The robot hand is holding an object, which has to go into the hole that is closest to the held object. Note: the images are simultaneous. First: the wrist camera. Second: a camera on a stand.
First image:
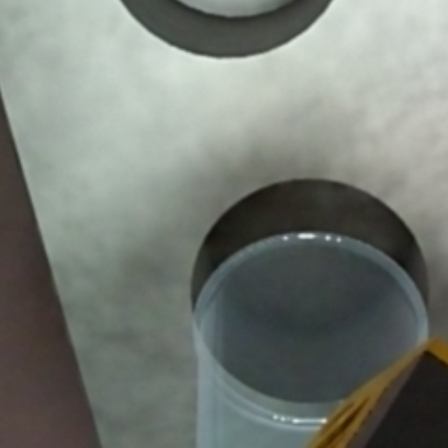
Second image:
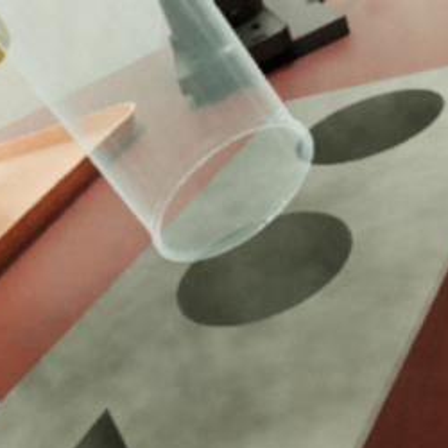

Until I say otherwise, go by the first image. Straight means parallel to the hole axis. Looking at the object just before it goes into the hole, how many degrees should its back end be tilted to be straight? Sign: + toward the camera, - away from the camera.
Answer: +14°
